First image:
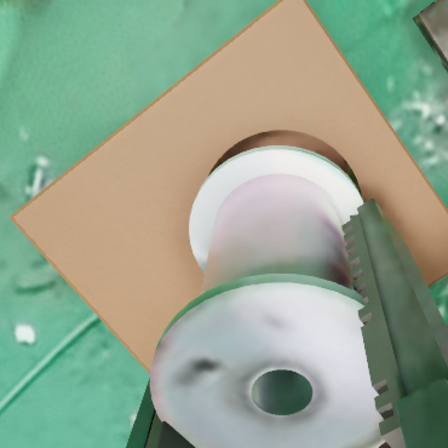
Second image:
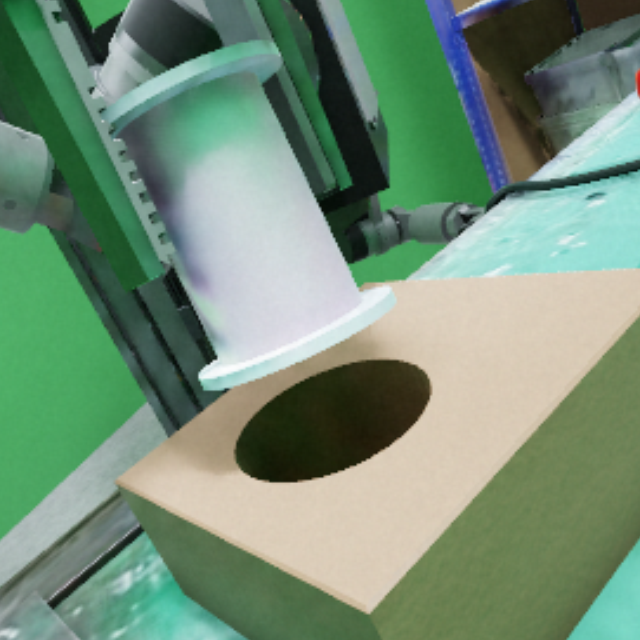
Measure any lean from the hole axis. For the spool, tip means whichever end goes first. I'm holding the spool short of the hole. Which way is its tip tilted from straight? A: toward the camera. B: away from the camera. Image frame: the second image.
A
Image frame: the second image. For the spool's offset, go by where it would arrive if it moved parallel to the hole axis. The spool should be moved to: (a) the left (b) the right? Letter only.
a
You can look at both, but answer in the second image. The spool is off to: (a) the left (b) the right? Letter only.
b
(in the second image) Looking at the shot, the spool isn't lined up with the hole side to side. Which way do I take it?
Left
